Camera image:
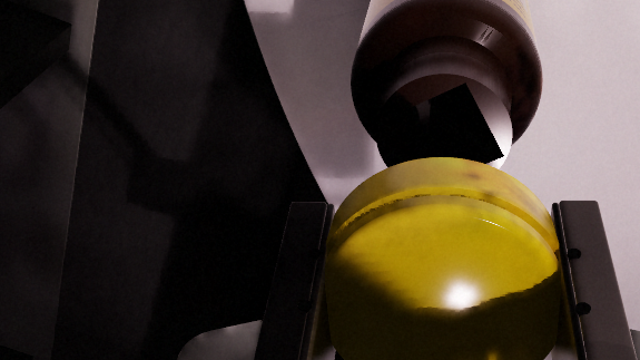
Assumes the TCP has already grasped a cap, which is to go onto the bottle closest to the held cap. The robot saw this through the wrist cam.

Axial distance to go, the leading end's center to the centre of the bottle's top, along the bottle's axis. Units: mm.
52 mm
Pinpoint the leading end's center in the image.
[440, 259]
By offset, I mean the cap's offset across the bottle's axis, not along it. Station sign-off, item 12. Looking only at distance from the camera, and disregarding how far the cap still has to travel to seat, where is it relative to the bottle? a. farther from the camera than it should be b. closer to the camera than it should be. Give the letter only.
b
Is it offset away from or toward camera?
Toward
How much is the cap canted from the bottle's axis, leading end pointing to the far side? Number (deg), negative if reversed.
2.4
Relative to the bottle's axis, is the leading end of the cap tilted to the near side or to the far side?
far side
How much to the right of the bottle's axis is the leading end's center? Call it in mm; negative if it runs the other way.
0
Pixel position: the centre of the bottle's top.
[443, 136]
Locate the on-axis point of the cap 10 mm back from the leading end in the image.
[440, 296]
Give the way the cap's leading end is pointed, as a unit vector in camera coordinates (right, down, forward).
[0.09, -0.53, 0.84]
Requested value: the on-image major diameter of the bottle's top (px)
137 px
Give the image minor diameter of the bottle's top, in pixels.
119 px
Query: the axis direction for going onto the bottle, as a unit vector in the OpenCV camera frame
[0.11, -0.57, 0.82]
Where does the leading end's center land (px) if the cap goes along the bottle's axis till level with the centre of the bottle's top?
[445, 116]
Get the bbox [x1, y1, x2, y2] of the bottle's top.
[375, 73, 512, 193]
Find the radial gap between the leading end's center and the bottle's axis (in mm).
5 mm
